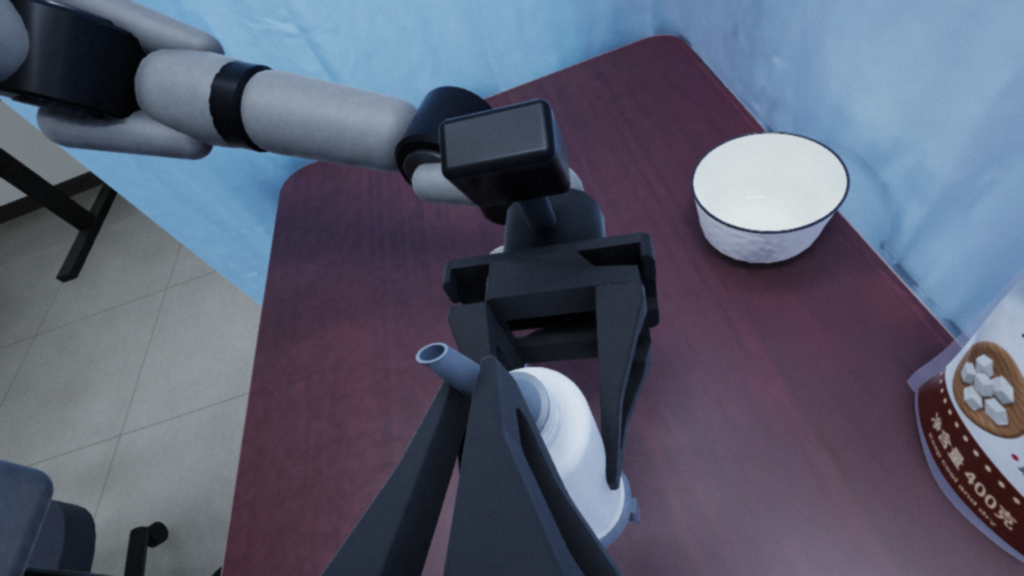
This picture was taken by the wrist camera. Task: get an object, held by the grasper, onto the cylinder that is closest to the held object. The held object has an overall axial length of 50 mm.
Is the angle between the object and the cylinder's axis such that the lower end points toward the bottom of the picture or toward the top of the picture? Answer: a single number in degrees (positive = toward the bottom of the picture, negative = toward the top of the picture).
-5

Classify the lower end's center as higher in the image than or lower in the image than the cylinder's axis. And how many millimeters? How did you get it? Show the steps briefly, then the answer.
Lower end at (514, 408), cylinder at (514, 407)
Gap along the axis ≈ 6.7 mm
Pushed straight on, it lands at (520, 416)
Its miss has a component of 9.7 px toward the bottom of the picture
Scale that way ≈ 3.05 px/mm
Offset = 9.7 / 3.05 = 3.2 mm
=> 3.2 mm lower

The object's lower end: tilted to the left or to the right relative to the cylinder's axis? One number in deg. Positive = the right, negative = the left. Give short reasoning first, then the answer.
Lower end at (514, 408)
30 mm back along its center line: (467, 376)
If it were straight, that would be at (483, 364)
The difference has a component of 15.8 px to the left
At about 3.77 px/mm, that's 15.8 / 3.77 = 4.2 mm
Its top leans asin(4.2 / 30) = 8° that way, so its lower end points to the right
=> 8

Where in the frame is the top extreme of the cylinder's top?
(514, 371)

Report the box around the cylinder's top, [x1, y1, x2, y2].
[477, 370, 553, 446]

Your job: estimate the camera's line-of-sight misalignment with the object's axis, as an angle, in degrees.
28

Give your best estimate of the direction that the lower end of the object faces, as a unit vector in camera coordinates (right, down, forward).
[0.40, 0.46, 0.79]
